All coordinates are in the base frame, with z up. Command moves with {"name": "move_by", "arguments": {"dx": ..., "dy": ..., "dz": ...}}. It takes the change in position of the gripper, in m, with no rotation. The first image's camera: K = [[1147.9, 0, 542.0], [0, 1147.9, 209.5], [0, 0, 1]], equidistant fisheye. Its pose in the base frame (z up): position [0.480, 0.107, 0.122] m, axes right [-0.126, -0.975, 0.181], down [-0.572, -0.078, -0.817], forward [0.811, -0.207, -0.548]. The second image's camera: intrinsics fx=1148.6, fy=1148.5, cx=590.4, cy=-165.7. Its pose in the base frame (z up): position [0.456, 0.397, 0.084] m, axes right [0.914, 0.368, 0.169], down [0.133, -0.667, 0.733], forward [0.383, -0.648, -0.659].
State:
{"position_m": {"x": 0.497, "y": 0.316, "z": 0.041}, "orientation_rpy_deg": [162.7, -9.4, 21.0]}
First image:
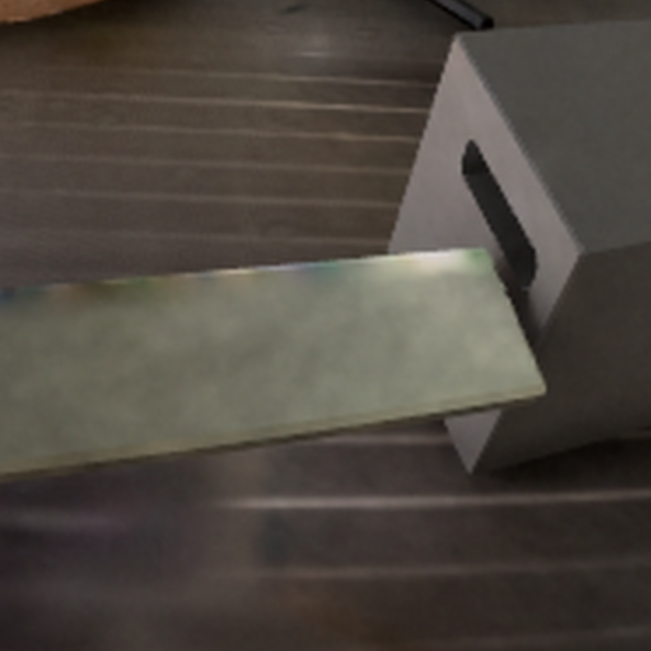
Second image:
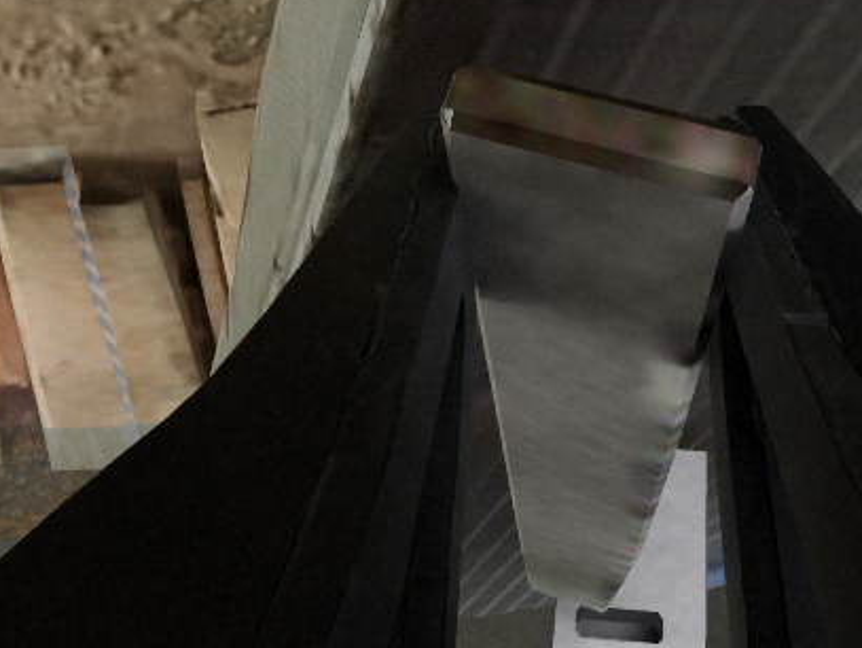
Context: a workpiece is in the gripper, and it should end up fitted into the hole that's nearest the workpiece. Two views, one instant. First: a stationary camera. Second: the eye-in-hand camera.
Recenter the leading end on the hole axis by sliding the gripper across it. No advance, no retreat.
{"name": "move_by", "arguments": {"dx": 0.010, "dy": 0.004, "dz": 0.009}}
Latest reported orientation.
[162.7, -9.4, 21.0]
